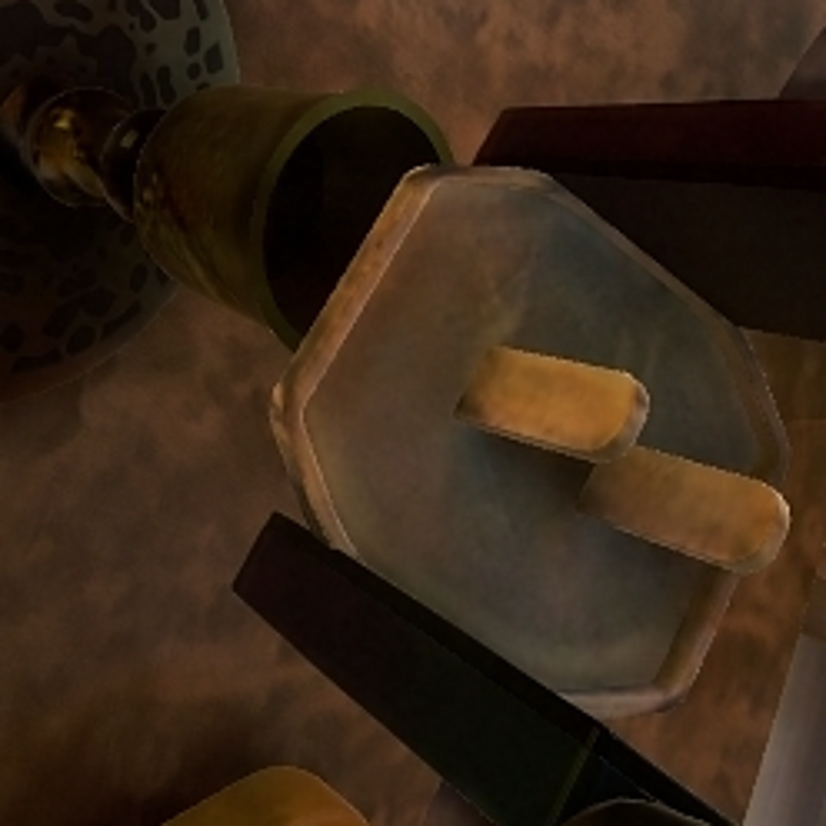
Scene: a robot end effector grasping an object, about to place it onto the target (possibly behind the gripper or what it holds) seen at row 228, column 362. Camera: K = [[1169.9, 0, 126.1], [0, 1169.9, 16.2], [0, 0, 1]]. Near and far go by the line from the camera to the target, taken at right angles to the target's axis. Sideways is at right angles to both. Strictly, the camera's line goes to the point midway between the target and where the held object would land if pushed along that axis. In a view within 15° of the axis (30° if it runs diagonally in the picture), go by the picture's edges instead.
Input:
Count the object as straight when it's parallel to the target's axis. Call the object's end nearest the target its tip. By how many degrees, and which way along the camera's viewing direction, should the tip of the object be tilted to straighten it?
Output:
18° toward the camera
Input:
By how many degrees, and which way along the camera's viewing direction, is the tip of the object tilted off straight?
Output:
18° away from the camera
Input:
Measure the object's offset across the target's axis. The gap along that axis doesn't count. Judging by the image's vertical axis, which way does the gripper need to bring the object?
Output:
Up
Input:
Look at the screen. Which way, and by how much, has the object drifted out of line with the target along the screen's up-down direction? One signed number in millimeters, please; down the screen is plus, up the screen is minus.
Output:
+12 mm
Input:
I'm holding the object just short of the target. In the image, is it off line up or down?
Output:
down
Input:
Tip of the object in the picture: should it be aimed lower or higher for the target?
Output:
higher
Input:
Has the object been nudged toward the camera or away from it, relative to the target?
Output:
Toward it
